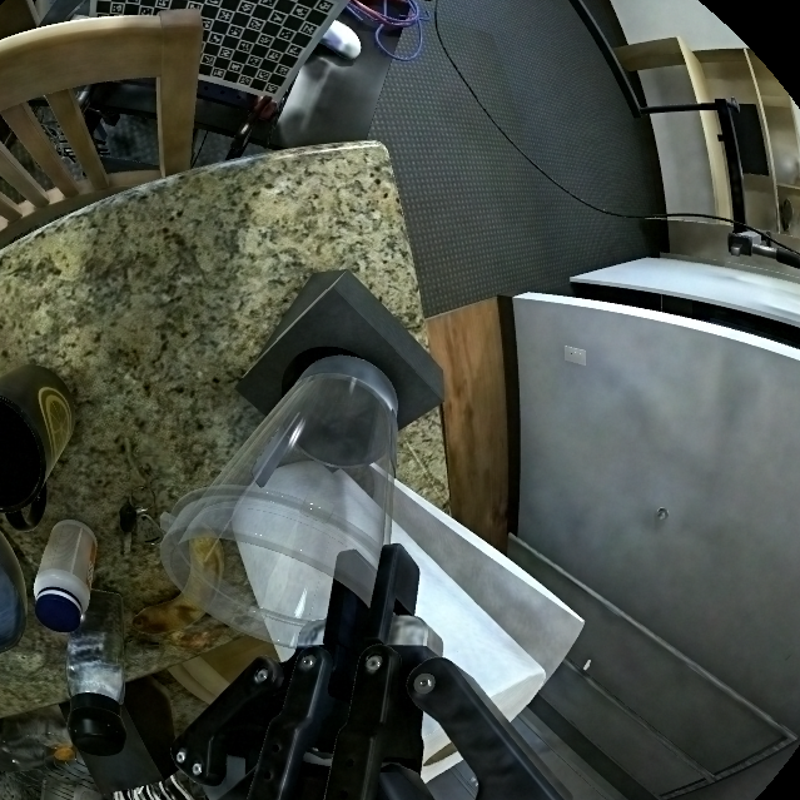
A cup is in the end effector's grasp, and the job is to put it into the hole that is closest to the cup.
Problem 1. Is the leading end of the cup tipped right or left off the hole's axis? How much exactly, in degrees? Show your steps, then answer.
Leading end at (346, 400)
50 mm back along its center line: (329, 444)
If it were straight, that would be at (330, 445)
The difference has a component of 1.7 px left
At about 1.67 px/mm, that's 1.7 / 1.67 = 1.0 mm
Its back end leans asin(1.0 / 50) = 1° that way, so its leading end points right
Answer: right, 1 deg
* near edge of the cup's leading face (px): (363, 358)
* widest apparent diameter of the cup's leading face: 102 px
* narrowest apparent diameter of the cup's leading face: 84 px
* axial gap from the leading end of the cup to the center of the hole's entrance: 6.3 mm
